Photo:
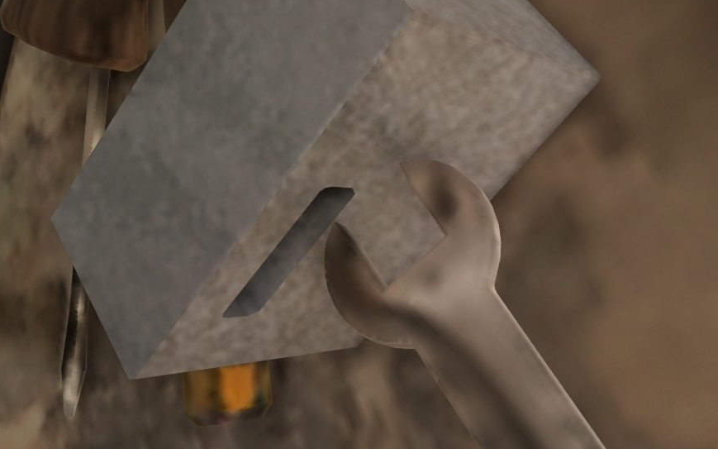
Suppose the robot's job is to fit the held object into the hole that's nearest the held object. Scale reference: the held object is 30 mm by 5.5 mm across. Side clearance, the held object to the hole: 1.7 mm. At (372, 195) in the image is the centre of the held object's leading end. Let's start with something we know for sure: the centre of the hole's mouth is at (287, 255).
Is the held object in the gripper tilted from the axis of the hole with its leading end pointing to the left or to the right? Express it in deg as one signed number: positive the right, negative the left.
1
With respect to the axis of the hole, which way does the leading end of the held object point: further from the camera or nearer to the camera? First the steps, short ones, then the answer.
If it were straight, the held object would be seen about 63° from end-on
It's seen about 58° from end-on
Its tail end leans 63 - 58 = 5° nearer to the camera, so its leading end points further from the camera
Answer: Further
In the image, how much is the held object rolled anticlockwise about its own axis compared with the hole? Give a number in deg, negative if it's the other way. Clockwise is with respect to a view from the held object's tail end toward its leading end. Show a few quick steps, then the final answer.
Across its leading end, its midline runs from (329, 234) to (415, 156)
Matched to the hole, that would run from (339, 236) to (406, 153)
So it's rolled about 16° clockwise
Answer: -16
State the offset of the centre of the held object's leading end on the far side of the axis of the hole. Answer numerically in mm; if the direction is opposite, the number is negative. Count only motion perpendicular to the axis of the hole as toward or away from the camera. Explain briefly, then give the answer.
Leading end at (372, 195), hole at (287, 255)
Gap along the axis ≈ 2.9 mm
Pushed straight in, it lands at (363, 183)
Its miss has a component of 16.6 px nearer to the camera
Scale that way ≈ 2.75 px/mm
Offset = 16.6 / 2.75 = 6.0 mm
Answer: -6.0
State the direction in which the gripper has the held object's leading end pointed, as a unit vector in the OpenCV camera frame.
[-0.50, -0.69, 0.52]
